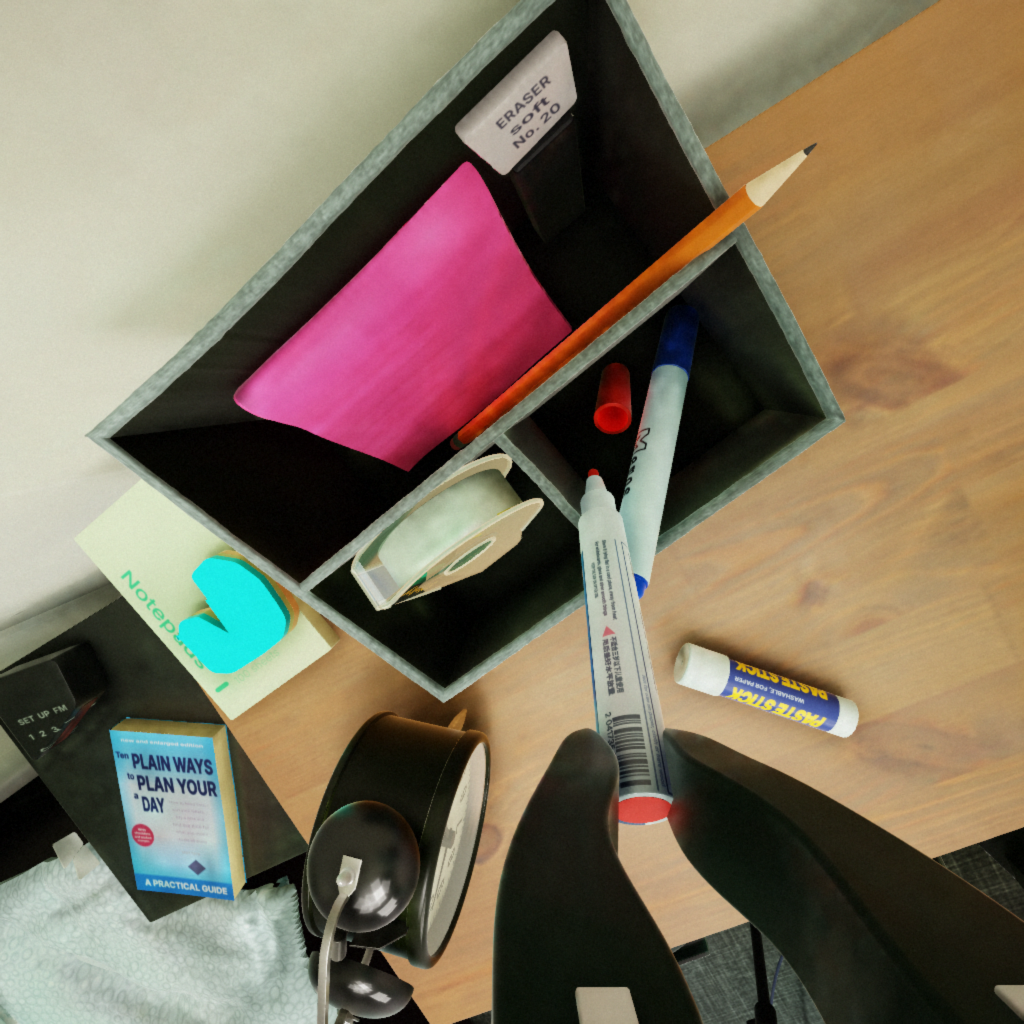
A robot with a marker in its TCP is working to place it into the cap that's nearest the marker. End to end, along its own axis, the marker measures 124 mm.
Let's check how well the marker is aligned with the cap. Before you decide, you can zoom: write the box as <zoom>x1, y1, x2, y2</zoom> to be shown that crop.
<zoom>510, 400, 670, 560</zoom>
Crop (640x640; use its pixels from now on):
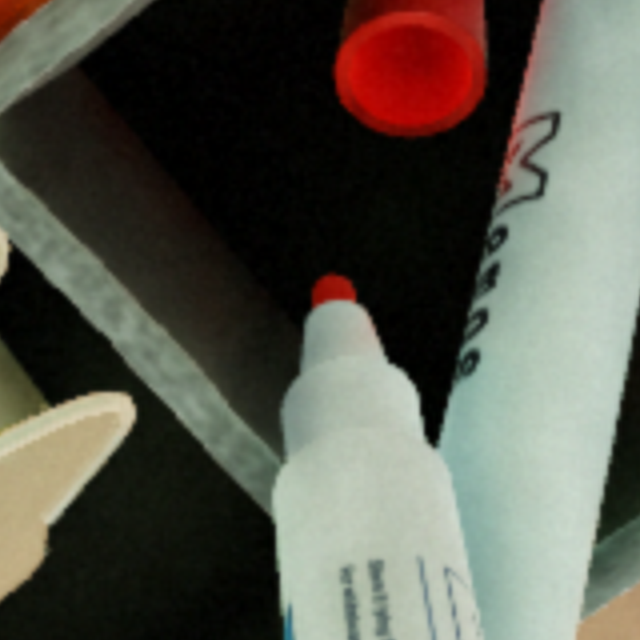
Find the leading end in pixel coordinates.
(332, 287)
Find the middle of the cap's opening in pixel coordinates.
(410, 76)
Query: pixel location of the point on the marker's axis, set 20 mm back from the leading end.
(351, 423)
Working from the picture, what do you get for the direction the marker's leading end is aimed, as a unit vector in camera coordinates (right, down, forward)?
[0.02, -0.65, 0.76]
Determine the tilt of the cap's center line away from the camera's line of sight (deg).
34
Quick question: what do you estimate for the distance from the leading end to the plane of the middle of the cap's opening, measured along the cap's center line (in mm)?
29.4
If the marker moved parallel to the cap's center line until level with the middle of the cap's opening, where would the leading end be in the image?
(349, 108)
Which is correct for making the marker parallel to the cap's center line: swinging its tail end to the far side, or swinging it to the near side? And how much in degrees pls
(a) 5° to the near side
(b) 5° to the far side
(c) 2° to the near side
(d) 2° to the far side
d
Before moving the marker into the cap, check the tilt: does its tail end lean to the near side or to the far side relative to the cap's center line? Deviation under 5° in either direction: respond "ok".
ok
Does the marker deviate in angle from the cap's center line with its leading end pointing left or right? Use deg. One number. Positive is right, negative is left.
-8
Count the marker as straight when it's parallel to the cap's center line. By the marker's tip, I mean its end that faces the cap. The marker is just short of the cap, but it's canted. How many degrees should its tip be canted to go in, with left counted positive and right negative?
-8°
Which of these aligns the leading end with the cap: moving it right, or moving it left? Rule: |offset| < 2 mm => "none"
right
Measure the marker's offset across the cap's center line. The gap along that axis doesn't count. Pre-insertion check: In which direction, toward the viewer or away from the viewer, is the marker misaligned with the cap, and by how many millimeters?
Away from the viewer, 4.4 mm
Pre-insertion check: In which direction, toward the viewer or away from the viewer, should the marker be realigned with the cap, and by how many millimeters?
Toward the viewer, 4.4 mm
